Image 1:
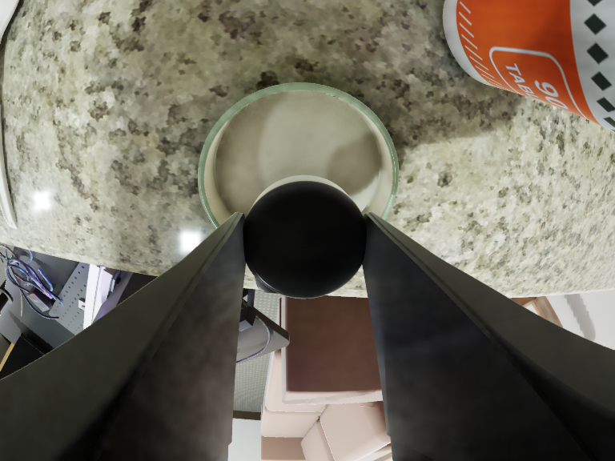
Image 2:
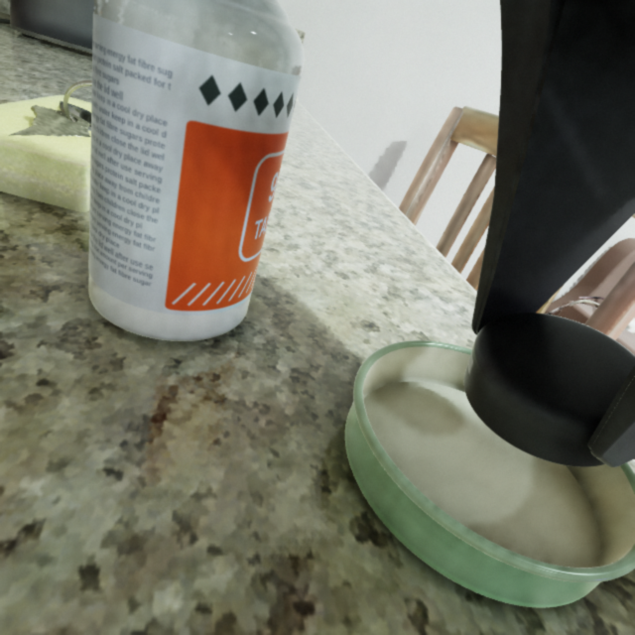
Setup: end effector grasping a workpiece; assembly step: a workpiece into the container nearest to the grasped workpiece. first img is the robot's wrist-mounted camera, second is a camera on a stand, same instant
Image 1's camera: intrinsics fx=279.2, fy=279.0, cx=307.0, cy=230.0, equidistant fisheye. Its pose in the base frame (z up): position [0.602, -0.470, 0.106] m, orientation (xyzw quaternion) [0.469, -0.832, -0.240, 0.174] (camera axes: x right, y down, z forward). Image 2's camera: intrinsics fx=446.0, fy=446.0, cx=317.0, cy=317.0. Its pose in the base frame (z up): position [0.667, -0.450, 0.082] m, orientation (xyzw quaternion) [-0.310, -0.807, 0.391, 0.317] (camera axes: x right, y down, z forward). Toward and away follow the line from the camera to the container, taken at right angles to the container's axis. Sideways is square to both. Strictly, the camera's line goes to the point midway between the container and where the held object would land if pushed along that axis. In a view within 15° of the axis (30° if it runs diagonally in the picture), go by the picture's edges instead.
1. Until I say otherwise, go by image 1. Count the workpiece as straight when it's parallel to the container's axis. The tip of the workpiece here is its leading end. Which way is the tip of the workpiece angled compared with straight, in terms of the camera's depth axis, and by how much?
Away from the camera, 14°

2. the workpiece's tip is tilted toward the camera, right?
no
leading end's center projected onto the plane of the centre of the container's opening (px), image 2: [528, 420]
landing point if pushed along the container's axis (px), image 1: [302, 220]

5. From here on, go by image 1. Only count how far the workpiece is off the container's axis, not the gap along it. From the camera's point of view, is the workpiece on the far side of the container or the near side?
The far side
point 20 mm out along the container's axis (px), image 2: [536, 365]
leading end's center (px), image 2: [543, 400]
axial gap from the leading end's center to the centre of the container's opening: 7.3 mm
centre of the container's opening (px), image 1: [299, 189]
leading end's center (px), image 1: [303, 231]
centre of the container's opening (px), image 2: [495, 427]
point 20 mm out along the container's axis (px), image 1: [302, 219]

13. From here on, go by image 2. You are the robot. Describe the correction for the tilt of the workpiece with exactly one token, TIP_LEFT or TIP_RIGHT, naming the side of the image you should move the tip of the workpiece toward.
TIP_LEFT

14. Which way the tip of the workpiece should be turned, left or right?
It should be turned to the left.
